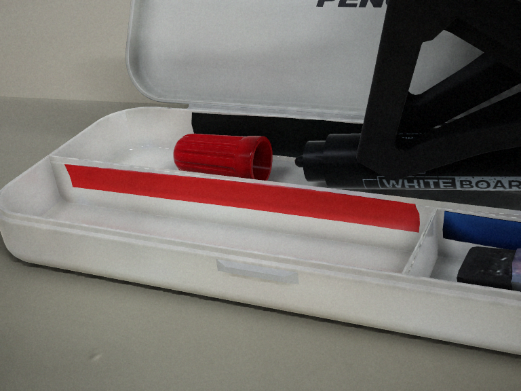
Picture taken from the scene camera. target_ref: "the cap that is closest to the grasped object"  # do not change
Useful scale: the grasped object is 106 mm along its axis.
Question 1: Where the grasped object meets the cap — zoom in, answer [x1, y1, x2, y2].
[220, 70, 390, 240]
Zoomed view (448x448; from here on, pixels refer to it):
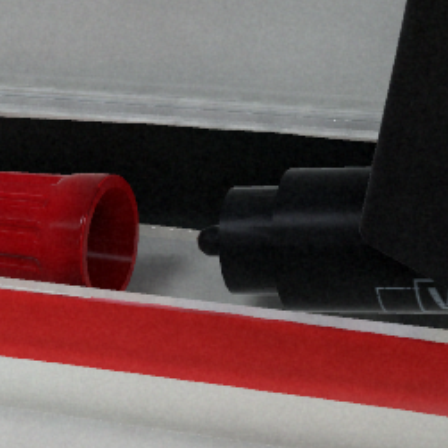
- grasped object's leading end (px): (197, 241)
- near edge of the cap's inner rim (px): (87, 240)
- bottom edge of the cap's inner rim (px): (105, 300)
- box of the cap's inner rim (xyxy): [86, 186, 134, 299]
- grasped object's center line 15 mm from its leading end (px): (310, 240)
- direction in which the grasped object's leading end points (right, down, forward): [-0.93, -0.01, 0.36]
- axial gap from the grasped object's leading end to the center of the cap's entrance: 13 mm
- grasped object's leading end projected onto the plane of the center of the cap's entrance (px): (106, 231)
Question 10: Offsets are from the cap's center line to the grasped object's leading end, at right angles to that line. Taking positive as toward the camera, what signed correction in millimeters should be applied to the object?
-2 mm
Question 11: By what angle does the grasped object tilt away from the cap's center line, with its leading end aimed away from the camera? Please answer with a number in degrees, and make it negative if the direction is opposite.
-3
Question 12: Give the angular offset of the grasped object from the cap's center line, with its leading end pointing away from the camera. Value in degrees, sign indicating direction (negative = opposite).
-3
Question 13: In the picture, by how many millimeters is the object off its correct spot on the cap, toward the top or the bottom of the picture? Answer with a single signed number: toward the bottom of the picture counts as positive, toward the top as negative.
-1 mm
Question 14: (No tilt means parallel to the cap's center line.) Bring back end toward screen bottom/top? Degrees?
Toward screen bottom, 6°
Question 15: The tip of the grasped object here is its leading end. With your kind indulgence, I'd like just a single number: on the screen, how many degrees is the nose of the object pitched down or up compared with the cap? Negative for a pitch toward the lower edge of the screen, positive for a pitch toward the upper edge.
-6°
